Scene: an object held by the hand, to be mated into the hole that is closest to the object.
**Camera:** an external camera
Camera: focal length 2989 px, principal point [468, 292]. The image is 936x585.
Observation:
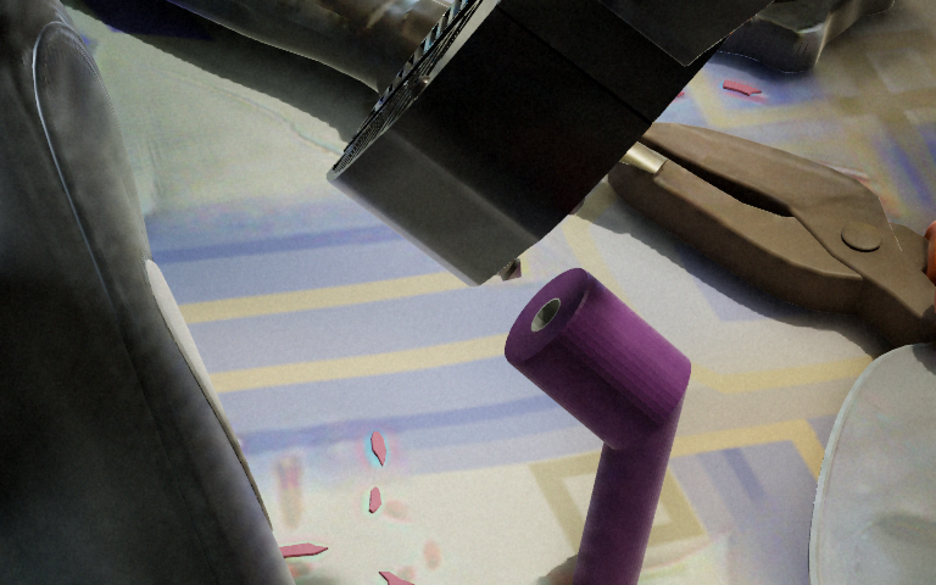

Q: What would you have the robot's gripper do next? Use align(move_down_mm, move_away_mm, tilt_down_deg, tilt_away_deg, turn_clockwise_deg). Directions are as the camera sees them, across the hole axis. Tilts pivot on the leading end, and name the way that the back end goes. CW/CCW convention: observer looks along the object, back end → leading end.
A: align(2.1, 2.1, -3, -7, 0)

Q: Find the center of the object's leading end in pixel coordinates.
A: [521, 277]

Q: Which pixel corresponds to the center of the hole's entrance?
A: [545, 314]

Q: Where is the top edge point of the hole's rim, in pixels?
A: [558, 300]

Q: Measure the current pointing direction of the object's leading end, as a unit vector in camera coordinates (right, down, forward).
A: [0.78, 0.59, 0.22]

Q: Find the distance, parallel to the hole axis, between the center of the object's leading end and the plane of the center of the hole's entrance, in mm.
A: 8.1 mm

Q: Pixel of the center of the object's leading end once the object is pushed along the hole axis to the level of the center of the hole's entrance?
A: [557, 308]
